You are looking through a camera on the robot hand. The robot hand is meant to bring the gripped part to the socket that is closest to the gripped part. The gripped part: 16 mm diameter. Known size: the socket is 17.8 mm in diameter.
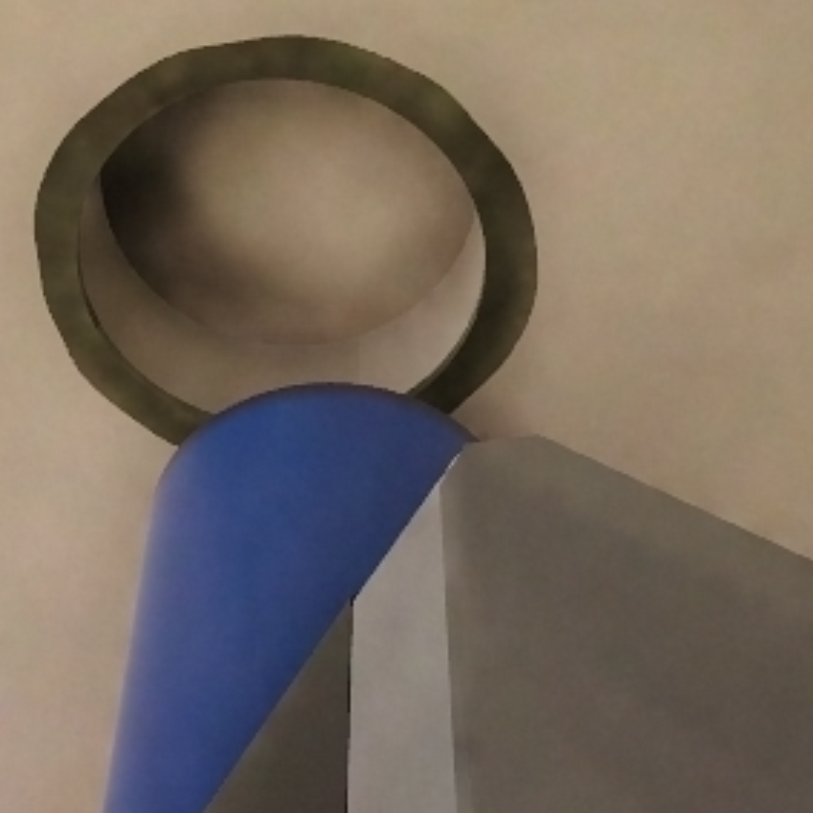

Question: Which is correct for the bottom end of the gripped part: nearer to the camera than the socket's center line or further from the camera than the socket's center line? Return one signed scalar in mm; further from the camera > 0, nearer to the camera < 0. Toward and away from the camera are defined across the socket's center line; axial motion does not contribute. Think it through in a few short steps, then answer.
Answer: Leading end at (333,527), socket at (279,266)
Gap along the axis ≈ 5.6 mm
Pushed straight in, it lands at (336,452)
Its miss has a component of 180.6 px further from the camera
Scale that way ≈ 18.69 px/mm
Offset = 180.6 / 18.69 = 9.7 mm
So: 9.7
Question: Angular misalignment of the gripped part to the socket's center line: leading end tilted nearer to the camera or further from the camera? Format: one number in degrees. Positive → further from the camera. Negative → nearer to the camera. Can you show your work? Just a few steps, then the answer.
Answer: If it were straight, the gripped part would be seen about 38° from end-on
It's seen about 39° from end-on
Its back end leans 39 - 38 = 1° further from the camera, so its leading end points nearer to the camera
So: -1
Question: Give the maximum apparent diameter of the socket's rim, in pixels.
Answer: 411
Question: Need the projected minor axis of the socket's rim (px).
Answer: 355
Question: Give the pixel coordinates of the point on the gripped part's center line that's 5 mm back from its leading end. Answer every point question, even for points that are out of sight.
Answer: (331,604)
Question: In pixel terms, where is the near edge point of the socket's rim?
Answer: (290,77)
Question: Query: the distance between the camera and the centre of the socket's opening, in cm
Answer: 7.9 cm
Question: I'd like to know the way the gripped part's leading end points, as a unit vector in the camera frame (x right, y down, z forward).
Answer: [0.05, -0.51, 0.86]
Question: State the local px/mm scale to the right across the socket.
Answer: 22.9
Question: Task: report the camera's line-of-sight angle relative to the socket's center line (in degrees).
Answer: 30
